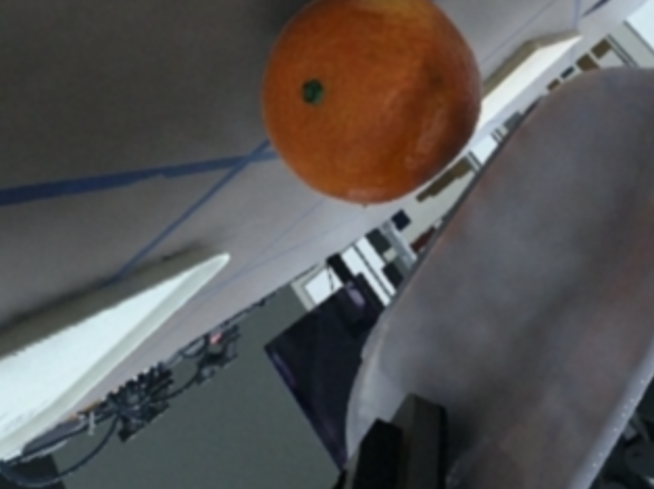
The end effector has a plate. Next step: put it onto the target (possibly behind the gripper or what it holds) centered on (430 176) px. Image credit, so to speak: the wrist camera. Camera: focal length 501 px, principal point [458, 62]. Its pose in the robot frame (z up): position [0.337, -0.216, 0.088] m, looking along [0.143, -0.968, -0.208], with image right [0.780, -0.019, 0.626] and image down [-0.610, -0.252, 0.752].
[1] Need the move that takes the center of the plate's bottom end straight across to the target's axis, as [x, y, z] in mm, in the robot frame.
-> [0.2, -0.2, 0.0]
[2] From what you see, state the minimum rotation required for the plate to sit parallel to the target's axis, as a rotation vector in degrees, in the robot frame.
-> [5, -15, 0]
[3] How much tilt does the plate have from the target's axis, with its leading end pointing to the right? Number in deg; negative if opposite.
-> -15
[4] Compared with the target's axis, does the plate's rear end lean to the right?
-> yes
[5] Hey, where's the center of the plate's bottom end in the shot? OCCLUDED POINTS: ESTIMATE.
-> [461, 218]
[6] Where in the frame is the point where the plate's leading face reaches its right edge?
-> [542, 100]
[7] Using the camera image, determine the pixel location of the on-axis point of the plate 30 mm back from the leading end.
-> [534, 273]
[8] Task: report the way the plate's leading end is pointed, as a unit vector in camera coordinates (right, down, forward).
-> [-0.81, -0.54, 0.24]
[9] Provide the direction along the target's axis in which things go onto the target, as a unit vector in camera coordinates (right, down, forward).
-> [-0.63, -0.75, 0.21]
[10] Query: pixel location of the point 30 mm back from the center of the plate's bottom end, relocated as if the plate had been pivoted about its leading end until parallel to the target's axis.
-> [517, 291]
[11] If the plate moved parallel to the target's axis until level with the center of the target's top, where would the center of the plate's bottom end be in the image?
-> [429, 176]
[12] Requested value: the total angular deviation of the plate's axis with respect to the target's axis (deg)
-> 16°
